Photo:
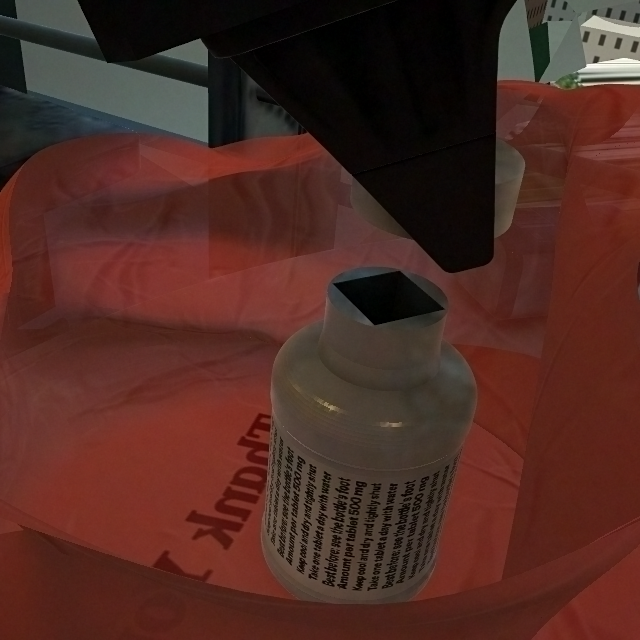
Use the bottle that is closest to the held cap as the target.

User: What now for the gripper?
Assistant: Move the held cap 6.7 mm to the left and 6.2 mm nearer to the camera. Then slide it straight on.
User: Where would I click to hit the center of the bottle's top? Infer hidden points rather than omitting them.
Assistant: (387, 295)
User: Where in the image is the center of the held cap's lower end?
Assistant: (430, 205)
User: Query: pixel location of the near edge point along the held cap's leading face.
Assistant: (425, 242)
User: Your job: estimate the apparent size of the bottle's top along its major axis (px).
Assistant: 122
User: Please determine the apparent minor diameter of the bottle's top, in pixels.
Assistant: 60
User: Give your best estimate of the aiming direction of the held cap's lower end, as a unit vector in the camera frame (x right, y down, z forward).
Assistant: [-0.08, 0.83, 0.55]
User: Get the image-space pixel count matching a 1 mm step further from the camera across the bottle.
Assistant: 2.0
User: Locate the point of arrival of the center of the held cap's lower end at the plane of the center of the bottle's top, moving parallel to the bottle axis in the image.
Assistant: (415, 288)
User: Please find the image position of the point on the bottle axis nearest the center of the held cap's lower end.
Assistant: (401, 211)
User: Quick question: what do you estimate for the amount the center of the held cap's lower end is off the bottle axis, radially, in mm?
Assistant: 9.1
